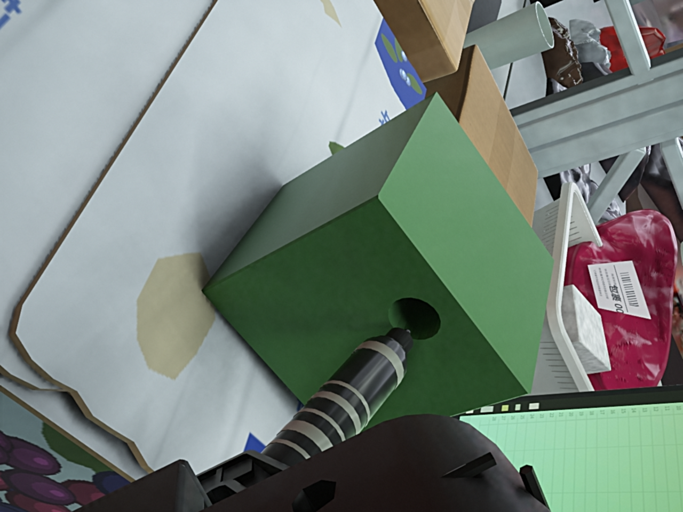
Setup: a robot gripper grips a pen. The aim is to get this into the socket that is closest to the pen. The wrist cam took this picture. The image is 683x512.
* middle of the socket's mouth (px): (414, 319)
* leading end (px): (408, 330)
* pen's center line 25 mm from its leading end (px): (358, 388)
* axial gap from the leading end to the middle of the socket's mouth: 2 mm
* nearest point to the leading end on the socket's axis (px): (412, 324)
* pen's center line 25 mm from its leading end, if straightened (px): (379, 403)
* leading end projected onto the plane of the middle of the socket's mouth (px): (410, 325)

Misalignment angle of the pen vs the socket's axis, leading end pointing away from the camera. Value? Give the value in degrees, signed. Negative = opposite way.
2

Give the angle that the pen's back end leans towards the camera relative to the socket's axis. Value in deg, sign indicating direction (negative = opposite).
2

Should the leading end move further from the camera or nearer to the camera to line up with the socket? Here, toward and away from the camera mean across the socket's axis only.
nearer

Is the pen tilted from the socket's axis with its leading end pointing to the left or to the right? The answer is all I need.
right

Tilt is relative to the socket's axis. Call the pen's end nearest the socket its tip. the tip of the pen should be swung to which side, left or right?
left
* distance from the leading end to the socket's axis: 3 mm
